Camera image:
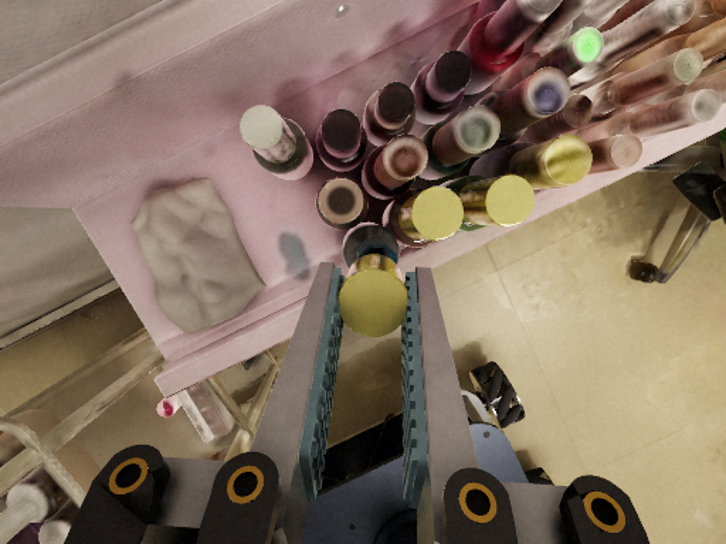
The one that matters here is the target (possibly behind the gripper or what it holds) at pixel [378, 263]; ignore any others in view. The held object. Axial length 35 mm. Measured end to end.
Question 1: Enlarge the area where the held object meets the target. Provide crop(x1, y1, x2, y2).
crop(300, 190, 450, 340)
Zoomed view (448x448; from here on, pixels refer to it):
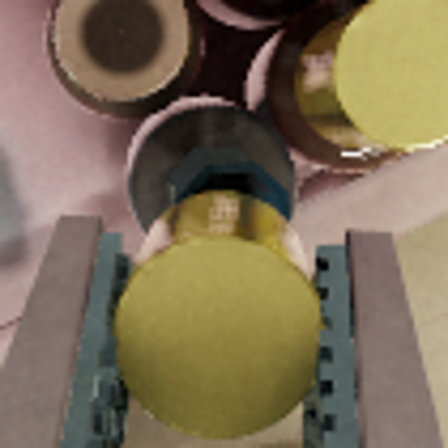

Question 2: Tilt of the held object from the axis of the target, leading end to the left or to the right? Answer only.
right

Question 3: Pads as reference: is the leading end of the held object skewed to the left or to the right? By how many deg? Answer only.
left, 1 degree

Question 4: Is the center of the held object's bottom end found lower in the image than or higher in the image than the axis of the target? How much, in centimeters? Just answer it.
lower, 0.54 cm

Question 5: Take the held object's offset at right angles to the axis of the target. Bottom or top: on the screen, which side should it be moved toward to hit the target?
top

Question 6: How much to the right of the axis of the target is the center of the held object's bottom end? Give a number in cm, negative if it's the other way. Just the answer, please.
-0.24

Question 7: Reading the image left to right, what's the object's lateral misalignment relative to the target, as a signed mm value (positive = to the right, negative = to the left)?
-2.4 mm

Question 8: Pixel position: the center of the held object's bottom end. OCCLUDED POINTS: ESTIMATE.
(221, 273)

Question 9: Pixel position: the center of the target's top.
(233, 219)

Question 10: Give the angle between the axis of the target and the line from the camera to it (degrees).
9 degrees

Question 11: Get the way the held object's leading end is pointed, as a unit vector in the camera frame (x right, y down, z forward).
[0.04, -0.16, 0.99]

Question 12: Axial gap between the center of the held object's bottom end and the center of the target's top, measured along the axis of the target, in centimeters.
Hard to tell when looking along the axis: probably 0.80 to 2.50 cm. A side view would settle it.

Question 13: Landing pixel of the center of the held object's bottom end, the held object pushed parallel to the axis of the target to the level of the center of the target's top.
(215, 259)

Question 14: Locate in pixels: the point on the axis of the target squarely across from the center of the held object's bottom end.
(240, 230)
